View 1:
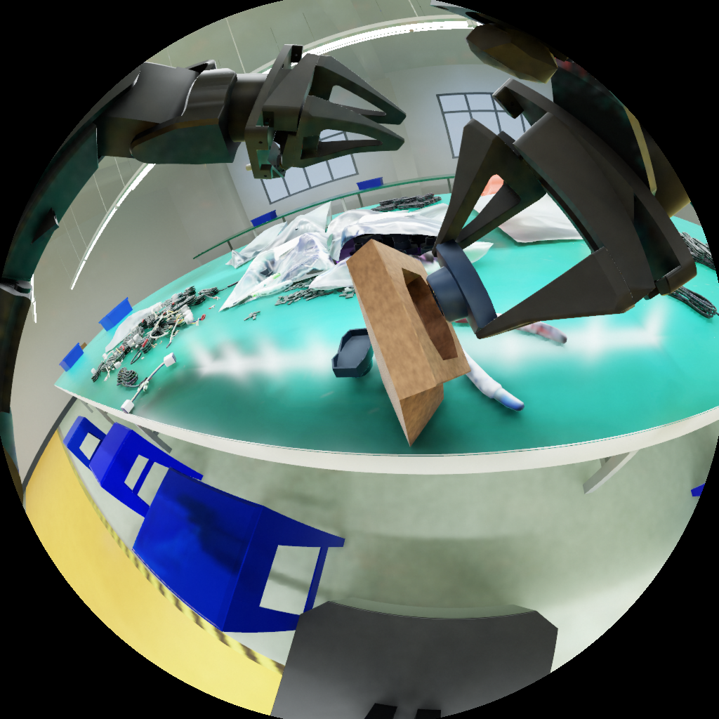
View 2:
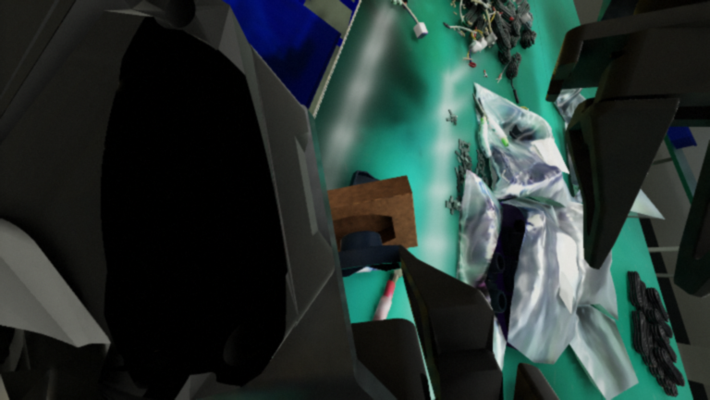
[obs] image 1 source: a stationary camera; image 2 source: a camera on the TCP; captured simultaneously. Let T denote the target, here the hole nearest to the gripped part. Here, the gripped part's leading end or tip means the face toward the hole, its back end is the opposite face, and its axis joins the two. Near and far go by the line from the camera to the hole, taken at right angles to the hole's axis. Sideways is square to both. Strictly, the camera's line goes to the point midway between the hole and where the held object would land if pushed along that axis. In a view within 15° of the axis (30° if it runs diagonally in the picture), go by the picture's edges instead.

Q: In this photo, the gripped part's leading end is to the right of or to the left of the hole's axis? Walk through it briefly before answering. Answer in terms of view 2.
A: Leading end at (360, 236), hole at (356, 233)
Gap along the axis ≈ 7.0 mm
Pushed straight in, it lands at (360, 229)
Its miss has a component of 3.7 px to the right
Scale that way ≈ 1.35 px/mm
Offset = 3.7 / 1.35 = 2.7 mm
Answer: right
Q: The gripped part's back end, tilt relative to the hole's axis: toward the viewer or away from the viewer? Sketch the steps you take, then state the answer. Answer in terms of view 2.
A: If it were straight, the gripped part would be seen about 48° from end-on
It's seen about 71° from end-on
Its back end leans 71 - 48 = 23° away from the viewer, so its leading end points toward the viewer
Answer: away
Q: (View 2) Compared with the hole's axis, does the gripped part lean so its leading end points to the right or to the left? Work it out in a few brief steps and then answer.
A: Leading end at (360, 236)
20 mm back along its center line: (363, 265)
If it were straight, that would be at (360, 260)
The difference has a component of 3.1 px to the right
At about 1.54 px/mm, that's 3.1 / 1.54 = 2.0 mm
Its back end leans asin(2.0 / 20) = 6° that way, so its leading end points to the left
Answer: left
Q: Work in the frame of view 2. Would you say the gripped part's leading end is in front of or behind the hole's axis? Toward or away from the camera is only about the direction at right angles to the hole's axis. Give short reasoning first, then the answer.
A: View 2: leading end at (360, 236), hole at (356, 233)
View 1: leading end at (436, 300), hole at (431, 312)
Let g be the gap along the axis, d the offset away from view 2's camera, and s the offset to the right in view 2
s ≈ 2.7 mm
In view 2 it looks 2.1 mm out along the axis: 0.73 g + 0.68 d - 0.01 s = 2.1
In view 1 it looks 5.7 mm out along the axis: 0.94 g + 0.3 d + 0.17 s = 5.7
Solving: g = 7.0 mm, d = -4.3 mm
Answer: in front
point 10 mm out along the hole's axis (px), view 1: (446, 304)
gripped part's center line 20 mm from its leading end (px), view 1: (468, 285)
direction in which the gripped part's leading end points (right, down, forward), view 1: [-0.88, 0.39, 0.29]
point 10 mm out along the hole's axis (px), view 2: (356, 243)
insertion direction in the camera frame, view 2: [0.01, -0.62, 0.79]
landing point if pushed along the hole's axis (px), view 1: (425, 306)
